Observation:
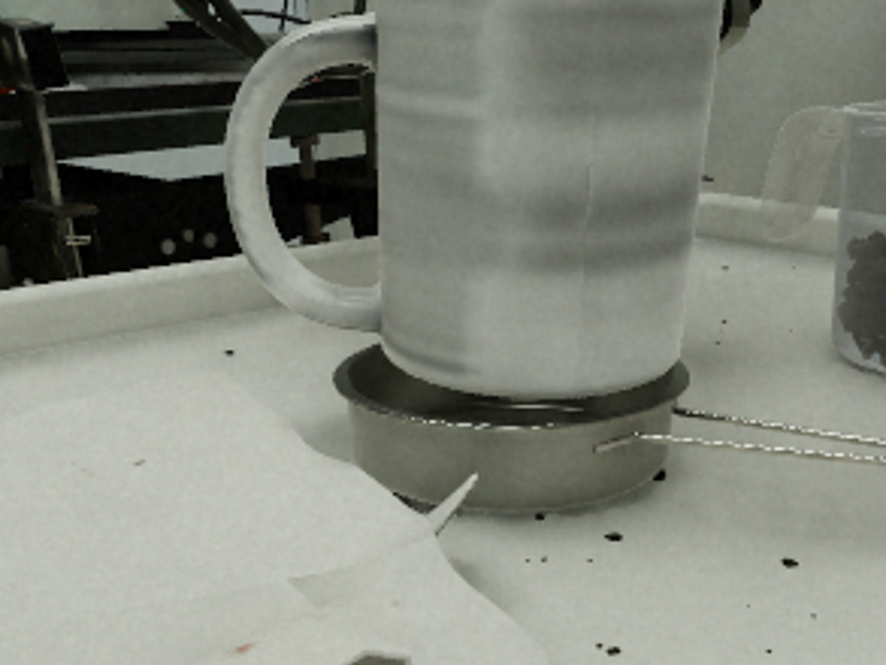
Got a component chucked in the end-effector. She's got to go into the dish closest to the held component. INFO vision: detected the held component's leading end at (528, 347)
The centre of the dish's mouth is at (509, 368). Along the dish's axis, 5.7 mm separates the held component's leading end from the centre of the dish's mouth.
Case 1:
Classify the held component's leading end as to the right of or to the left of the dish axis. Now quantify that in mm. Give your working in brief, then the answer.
Bottom at (528, 347), dish at (509, 368)
Gap along the axis ≈ 5.7 mm
Pushed straight in, it lands at (528, 367)
Its miss has a component of 18.9 px to the right
Scale that way ≈ 3.59 px/mm
Offset = 18.9 / 3.59 = 5.3 mm
Answer: 5.3 mm right
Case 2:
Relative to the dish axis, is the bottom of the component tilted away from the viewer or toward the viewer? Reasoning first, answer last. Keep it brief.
If it were straight, the component would be seen about 75° from end-on
It's seen about 71° from end-on
Its tail end leans 75 - 71 = 4° toward the viewer, so its bottom points away from the viewer
Answer: Away
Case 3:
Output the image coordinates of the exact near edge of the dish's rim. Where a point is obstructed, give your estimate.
(507, 420)
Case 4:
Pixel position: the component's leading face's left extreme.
(382, 342)
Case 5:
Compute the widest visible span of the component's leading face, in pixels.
296
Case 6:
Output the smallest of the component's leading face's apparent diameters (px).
96
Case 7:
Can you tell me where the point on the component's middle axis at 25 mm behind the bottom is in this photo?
(533, 255)
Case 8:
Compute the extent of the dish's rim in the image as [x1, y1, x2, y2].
[347, 328, 674, 420]
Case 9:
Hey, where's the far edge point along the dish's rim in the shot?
(511, 328)
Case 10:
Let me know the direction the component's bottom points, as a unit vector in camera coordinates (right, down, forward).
[0.00, 0.86, 0.51]
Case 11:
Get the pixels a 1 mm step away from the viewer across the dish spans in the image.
1.0
